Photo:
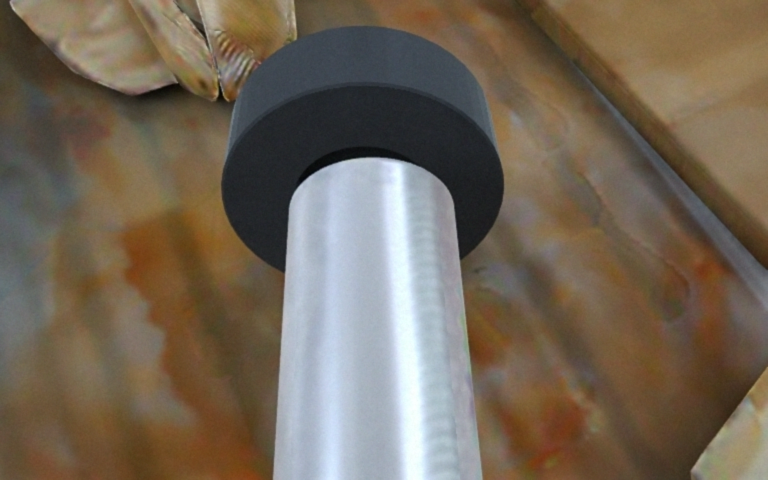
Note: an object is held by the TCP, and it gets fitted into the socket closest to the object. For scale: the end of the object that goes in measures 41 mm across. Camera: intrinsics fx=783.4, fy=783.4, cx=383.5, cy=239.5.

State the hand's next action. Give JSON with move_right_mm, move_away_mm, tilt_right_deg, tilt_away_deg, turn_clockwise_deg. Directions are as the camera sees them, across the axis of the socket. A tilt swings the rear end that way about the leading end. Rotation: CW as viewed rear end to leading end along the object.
{"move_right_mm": -2.2, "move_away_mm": 27.8, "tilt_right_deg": 0, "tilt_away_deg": -8, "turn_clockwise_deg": 0}
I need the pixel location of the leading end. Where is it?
[371, 210]
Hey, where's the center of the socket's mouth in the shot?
[363, 200]
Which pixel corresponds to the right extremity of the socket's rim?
[433, 199]
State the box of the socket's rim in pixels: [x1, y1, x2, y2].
[294, 146, 433, 248]
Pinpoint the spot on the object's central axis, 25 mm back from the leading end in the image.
[373, 295]
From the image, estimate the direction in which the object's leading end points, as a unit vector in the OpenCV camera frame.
[-0.03, -0.81, 0.59]
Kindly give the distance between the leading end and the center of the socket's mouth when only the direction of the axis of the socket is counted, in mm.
33.1
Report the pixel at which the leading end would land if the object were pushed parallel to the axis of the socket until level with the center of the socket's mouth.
[369, 128]
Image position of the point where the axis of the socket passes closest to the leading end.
[365, 283]
